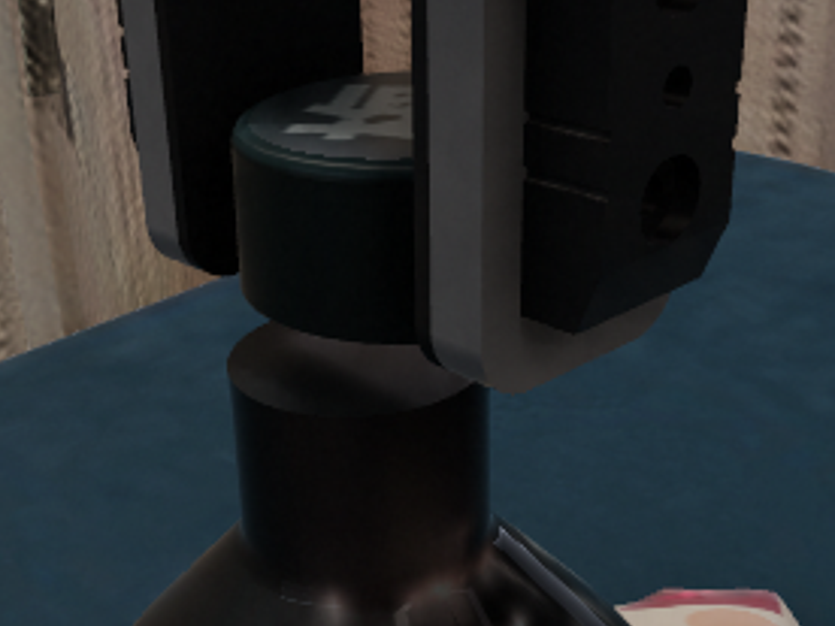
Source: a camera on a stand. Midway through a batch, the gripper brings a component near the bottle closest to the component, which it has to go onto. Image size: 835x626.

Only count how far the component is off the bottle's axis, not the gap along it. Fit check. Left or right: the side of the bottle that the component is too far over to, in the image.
Right
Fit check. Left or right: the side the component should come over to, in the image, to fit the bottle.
Left
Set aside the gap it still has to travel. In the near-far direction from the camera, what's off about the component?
It's too near the camera.
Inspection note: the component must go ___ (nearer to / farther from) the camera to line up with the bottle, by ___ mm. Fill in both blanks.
Farther from, 2.4 mm
